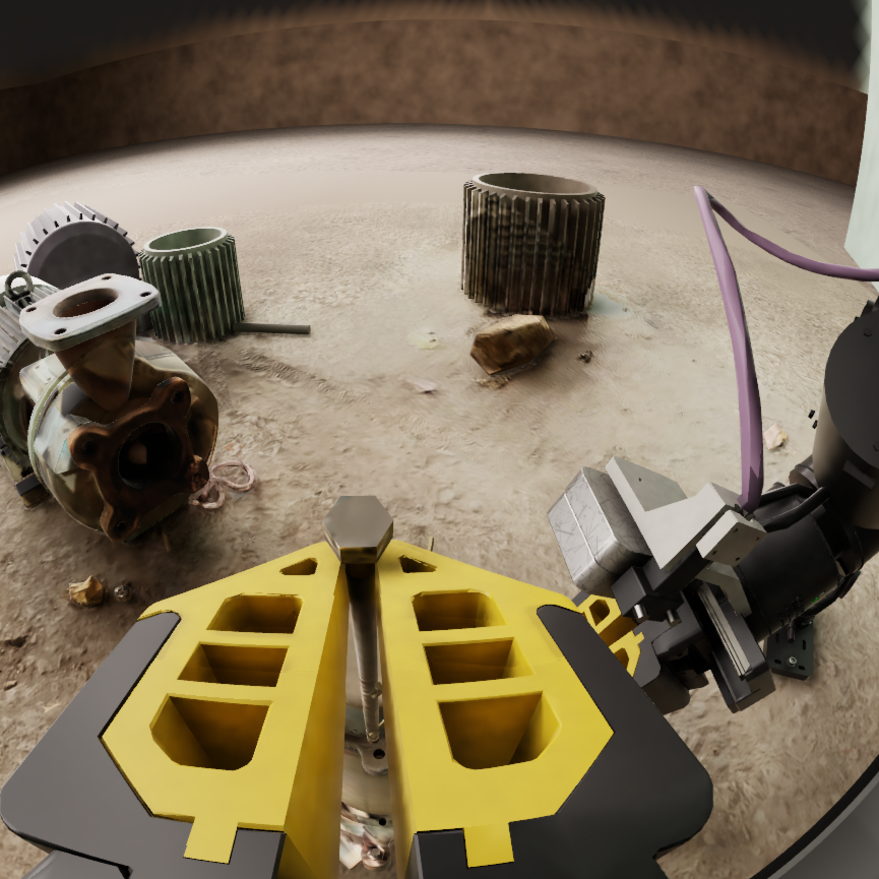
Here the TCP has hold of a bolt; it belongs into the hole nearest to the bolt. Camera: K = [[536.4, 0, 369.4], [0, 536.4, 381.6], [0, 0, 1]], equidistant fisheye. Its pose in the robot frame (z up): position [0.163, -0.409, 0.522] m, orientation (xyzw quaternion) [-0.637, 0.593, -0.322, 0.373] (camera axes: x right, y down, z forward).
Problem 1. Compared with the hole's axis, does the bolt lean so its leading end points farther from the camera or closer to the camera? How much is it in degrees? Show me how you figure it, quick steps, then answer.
Leading end at (373, 738)
50 mm back along its center line: (371, 716)
If it were straight, that would be at (369, 693)
The difference has a component of 21.9 px closer to the camera
At about 2.34 px/mm, that's 21.9 / 2.34 = 9.4 mm
Its top leans asin(9.4 / 50) = 11° that way, so its leading end points farther from the camera
So: 11 degrees farther
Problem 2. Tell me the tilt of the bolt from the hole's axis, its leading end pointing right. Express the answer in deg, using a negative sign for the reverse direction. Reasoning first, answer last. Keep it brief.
Leading end at (373, 738)
50 mm back along its center line: (371, 716)
If it were straight, that would be at (369, 693)
The difference has a component of 0.2 px right
At about 2.74 px/mm, that's 0.2 / 2.74 = 0.1 mm
Its top leans asin(0.1 / 50) = 0° that way
So: 0
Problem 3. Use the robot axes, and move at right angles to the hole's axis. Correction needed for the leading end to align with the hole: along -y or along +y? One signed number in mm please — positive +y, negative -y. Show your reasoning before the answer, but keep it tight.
Move right ≈ 2.3 mm, along [0.14, -0.99, 0.00]
Move farther from the camera ≈ 4.3 mm, along [0.99, 0.14, 0.00]
y: 2.3 × -0.99 + 4.3 × 0.14 = -1.7 mm
So: -1.7
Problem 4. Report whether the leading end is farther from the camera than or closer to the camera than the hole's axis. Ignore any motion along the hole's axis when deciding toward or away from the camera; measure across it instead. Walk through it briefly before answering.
Leading end at (373, 738), hole at (379, 754)
Gap along the axis ≈ 34.9 mm
Pushed straight in, it lands at (375, 762)
Its miss has a component of 7.5 px closer to the camera
Scale that way ≈ 1.75 px/mm
Offset = 7.5 / 1.75 = 4.3 mm
So: Closer
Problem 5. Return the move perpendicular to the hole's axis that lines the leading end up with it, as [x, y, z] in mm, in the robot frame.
[4.6, -1.6, 0.0]
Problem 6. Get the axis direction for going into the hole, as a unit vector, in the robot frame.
[0.00, 0.00, -1.00]
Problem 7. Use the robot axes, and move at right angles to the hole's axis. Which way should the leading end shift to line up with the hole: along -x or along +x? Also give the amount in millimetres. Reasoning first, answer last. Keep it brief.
Move right ≈ 2.3 mm, along [0.14, -0.99, 0.00]
Move farther from the camera ≈ 4.3 mm, along [0.99, 0.14, 0.00]
x: 2.3 × 0.14 + 4.3 × 0.99 = 4.6 mm
So: 4.6 mm +x
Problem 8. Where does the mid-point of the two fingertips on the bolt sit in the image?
(361, 562)
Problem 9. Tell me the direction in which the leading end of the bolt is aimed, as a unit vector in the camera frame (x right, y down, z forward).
[0.02, 0.75, 0.67]
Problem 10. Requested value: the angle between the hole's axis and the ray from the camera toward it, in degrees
19
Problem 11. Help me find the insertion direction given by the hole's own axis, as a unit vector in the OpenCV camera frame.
[0.03, 0.86, 0.51]
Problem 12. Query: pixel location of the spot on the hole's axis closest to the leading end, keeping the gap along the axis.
(377, 730)
